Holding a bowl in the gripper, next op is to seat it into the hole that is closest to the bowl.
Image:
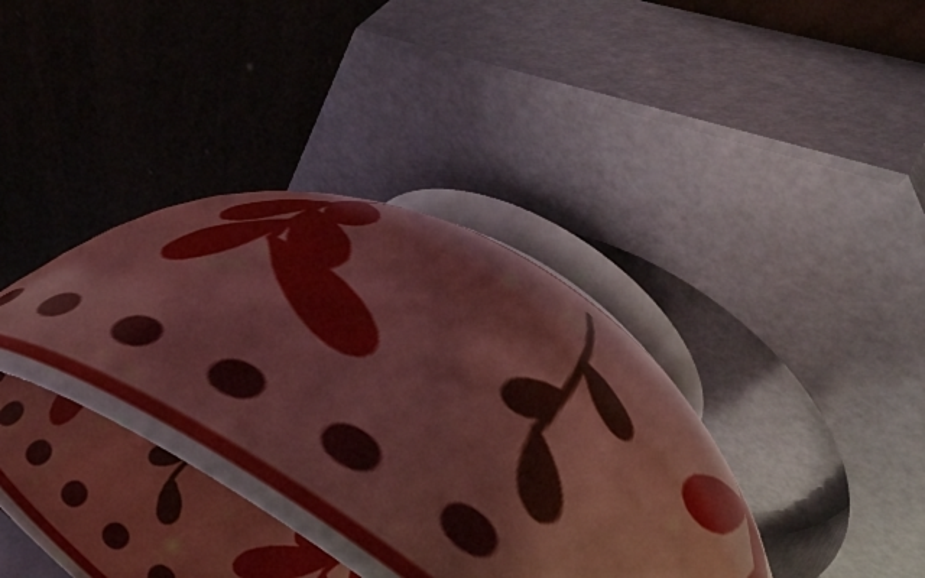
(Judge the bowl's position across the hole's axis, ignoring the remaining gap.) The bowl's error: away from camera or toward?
Toward the camera.
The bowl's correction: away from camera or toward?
Away from the camera.
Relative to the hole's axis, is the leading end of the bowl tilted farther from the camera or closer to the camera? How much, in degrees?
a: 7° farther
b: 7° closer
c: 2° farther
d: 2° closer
b
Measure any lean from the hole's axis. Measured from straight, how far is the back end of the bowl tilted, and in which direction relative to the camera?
7°, away from the camera
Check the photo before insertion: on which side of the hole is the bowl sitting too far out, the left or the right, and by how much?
The left, 16.8 mm
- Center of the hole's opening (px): (595, 430)
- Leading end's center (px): (524, 335)
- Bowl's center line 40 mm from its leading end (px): (368, 561)
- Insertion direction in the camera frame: [0.53, -0.61, 0.59]
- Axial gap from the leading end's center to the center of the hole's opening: 4.7 mm
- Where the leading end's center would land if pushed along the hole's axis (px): (539, 314)
